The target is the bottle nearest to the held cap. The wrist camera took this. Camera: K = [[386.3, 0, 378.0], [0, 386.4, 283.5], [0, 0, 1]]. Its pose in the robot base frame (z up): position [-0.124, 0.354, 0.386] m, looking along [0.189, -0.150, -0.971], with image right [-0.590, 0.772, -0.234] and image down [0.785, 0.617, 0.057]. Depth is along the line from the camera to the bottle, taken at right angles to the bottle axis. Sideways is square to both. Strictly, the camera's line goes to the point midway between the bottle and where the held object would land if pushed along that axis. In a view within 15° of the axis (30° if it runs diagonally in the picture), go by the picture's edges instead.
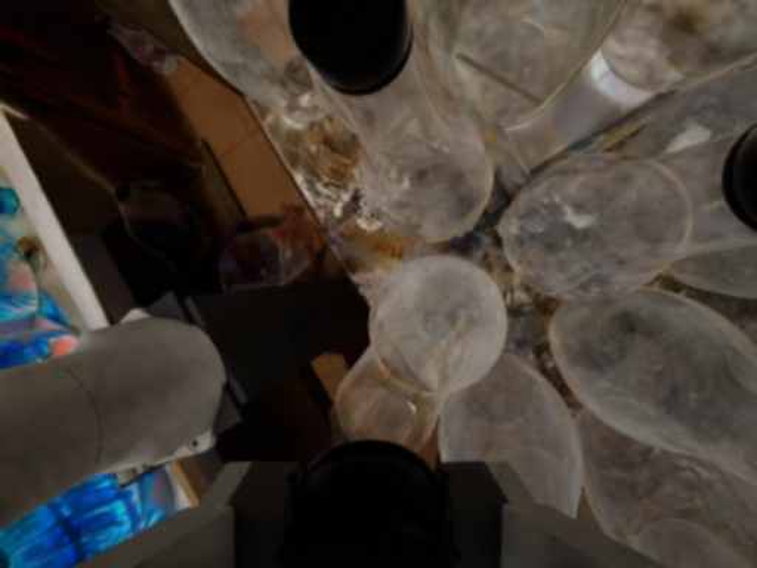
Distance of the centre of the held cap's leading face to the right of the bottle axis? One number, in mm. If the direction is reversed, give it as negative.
+6

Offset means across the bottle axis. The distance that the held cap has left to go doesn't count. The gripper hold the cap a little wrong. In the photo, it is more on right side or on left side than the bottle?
Right side

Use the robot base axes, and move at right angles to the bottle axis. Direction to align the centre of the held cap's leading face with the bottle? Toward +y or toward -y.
-y

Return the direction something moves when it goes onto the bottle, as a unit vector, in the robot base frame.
[0.00, 0.00, -1.00]

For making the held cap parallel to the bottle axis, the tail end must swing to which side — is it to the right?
no

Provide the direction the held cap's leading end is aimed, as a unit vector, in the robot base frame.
[-0.06, -0.35, -0.93]

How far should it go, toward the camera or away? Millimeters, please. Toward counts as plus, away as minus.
+5 mm

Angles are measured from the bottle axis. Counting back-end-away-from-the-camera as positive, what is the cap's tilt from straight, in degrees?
8 degrees

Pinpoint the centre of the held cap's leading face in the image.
(368, 496)

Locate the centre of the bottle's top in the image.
(373, 427)

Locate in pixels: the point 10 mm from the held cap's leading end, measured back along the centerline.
(368, 540)

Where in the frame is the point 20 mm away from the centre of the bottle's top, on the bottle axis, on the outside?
(349, 468)

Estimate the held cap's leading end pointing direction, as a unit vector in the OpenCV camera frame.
[-0.02, -0.32, 0.95]

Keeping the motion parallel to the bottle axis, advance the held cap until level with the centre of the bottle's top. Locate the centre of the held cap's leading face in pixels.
(385, 457)
